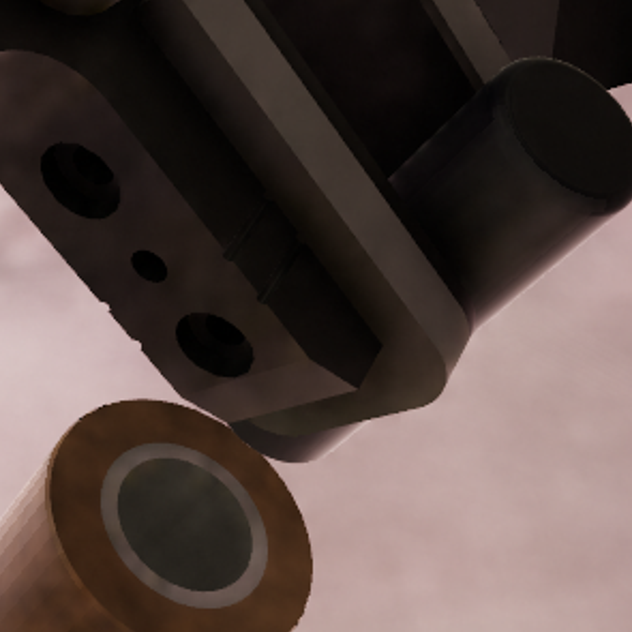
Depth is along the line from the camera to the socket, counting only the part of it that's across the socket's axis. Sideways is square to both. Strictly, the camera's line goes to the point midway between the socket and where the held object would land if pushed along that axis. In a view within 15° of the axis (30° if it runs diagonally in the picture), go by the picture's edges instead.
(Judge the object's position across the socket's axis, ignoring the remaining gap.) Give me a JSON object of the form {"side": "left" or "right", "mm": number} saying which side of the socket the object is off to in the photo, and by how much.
{"side": "left", "mm": 2.4}
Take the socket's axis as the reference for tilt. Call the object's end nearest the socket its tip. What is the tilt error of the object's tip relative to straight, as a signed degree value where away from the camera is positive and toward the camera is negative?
+9.1°
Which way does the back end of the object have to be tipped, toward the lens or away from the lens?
Away from the lens
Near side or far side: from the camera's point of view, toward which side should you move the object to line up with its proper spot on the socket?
Near side
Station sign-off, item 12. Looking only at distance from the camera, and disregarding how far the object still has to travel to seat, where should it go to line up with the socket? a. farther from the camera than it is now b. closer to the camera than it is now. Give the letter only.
b
